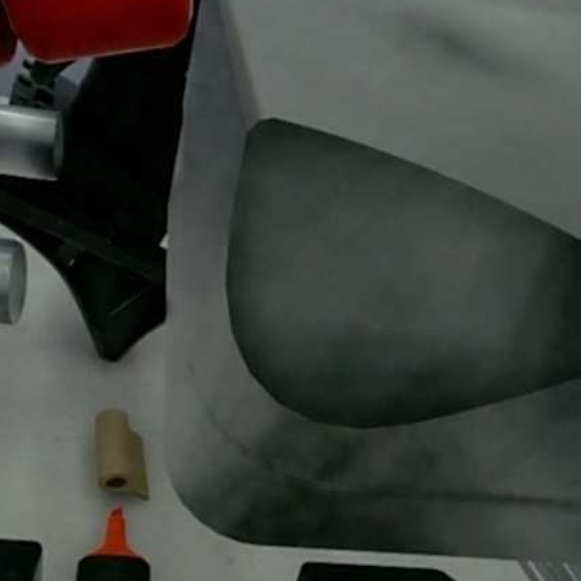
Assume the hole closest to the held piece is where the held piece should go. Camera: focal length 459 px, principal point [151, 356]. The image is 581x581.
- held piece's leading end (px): [117, 508]
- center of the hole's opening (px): [116, 483]
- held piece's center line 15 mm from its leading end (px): [115, 538]
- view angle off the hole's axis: 61°
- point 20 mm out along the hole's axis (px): [119, 527]
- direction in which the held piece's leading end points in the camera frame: [-0.02, -0.53, 0.85]
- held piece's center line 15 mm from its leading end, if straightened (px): [119, 543]
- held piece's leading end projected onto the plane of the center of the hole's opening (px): [115, 485]
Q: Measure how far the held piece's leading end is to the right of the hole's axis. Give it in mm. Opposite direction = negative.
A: 0
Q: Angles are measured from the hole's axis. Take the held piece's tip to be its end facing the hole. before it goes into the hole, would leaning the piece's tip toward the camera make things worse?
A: no
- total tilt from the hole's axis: 15°
